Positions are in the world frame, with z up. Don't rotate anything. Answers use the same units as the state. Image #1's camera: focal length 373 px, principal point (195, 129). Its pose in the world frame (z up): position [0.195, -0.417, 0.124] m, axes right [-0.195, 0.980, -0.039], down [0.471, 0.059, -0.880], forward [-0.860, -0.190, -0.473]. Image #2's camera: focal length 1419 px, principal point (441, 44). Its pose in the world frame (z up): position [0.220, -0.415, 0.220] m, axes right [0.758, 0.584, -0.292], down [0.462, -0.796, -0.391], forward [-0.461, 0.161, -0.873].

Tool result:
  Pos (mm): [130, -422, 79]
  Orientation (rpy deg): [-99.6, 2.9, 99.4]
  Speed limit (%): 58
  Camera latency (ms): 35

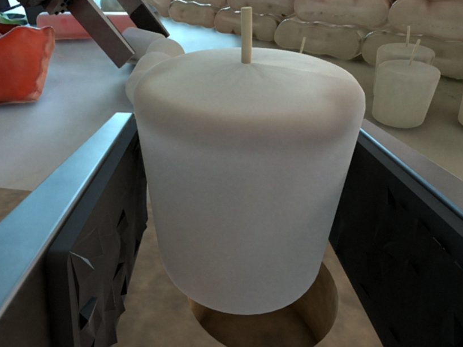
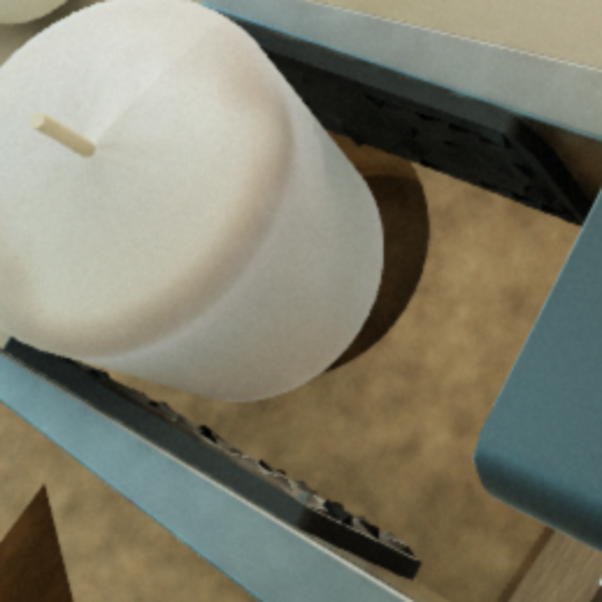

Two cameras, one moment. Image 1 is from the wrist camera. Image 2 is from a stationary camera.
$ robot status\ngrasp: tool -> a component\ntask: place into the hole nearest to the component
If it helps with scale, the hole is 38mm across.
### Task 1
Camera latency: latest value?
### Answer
35 ms
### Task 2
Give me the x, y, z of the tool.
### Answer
[130, -422, 79]
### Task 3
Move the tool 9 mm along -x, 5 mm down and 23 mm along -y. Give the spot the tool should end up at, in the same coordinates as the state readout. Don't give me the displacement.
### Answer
[121, -445, 74]
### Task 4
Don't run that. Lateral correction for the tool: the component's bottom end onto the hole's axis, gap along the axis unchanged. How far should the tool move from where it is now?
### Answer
[-8, 5, 0]
